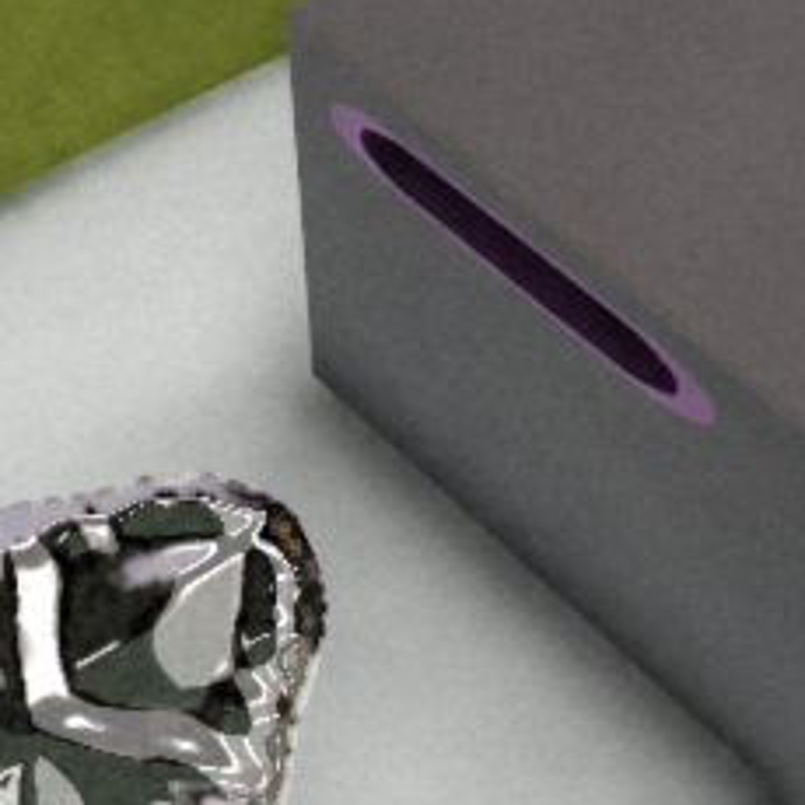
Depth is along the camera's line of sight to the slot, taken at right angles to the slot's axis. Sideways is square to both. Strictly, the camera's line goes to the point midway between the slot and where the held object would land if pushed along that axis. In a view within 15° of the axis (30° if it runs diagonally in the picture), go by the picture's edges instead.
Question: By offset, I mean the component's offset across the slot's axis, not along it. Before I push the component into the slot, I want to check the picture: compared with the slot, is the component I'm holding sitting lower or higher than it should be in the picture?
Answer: lower
